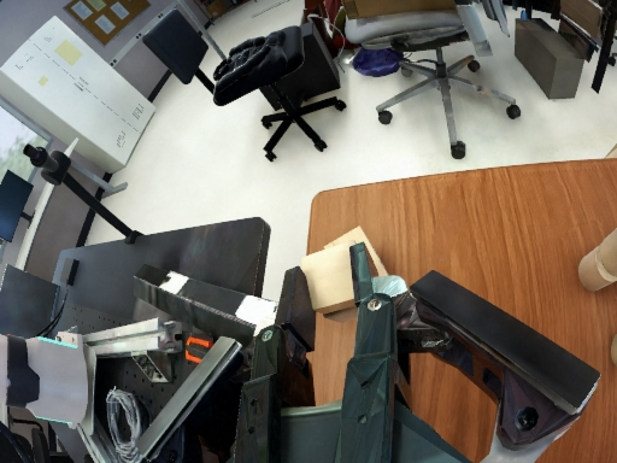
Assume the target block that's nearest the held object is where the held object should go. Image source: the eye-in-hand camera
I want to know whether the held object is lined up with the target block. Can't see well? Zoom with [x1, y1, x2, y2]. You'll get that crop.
[280, 240, 410, 370]
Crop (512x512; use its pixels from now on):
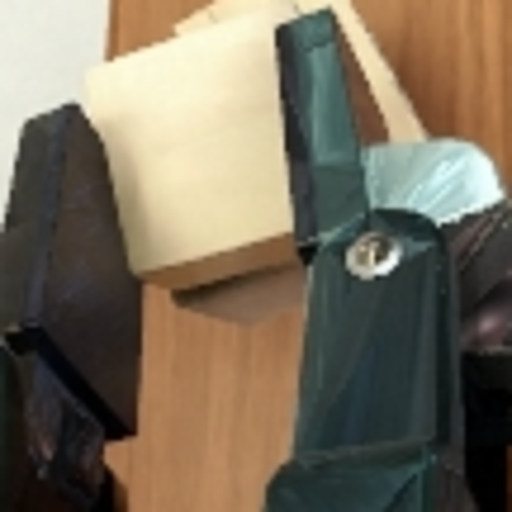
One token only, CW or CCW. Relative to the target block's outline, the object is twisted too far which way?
CW
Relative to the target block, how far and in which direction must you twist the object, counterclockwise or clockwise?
Twist it 4.3° counterclockwise.
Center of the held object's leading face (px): (243,164)
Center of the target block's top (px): (240,167)
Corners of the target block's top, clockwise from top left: (116,108), (305,26), (380,231), (172,310)
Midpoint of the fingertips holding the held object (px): (206,121)
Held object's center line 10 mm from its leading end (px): (219,145)
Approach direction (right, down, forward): [0.42, 0.40, 0.82]
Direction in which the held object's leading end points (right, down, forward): [0.41, 0.40, 0.82]
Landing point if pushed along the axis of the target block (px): (243,164)
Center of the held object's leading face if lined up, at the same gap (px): (240,166)
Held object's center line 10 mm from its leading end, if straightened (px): (218,145)
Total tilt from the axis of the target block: 0.4 degrees
